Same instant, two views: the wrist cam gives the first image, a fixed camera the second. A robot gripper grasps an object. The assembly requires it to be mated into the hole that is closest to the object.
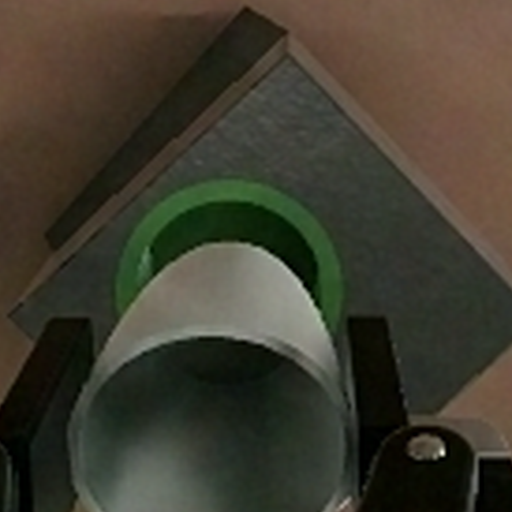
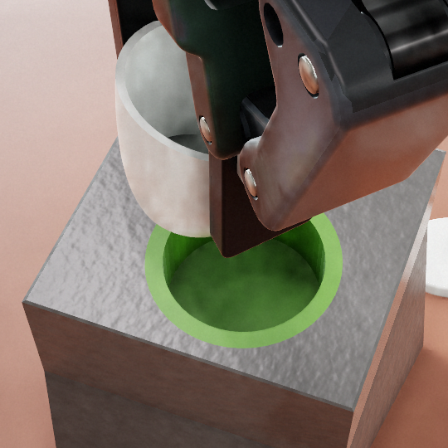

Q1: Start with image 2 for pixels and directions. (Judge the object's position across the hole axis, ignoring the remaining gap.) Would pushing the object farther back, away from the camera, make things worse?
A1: No
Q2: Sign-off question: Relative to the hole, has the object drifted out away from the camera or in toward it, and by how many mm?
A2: In toward the camera, 2.5 mm
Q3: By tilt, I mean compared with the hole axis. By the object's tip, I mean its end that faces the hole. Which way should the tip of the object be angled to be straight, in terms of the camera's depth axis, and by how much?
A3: Away from the camera, 5°
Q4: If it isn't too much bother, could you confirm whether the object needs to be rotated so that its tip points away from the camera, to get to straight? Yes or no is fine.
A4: Yes
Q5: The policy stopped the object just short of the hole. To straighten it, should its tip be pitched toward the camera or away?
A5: Its tip should be pitched away from the camera.
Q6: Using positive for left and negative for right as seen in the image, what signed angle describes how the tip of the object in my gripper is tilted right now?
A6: 11°
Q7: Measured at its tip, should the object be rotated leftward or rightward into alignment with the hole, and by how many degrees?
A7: Rightward, 11°
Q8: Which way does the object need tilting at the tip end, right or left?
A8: Right
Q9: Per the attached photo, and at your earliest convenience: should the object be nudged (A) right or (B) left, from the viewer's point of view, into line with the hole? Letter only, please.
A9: A
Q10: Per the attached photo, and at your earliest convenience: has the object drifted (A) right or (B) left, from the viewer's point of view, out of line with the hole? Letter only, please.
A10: B
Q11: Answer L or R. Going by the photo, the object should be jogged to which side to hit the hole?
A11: R
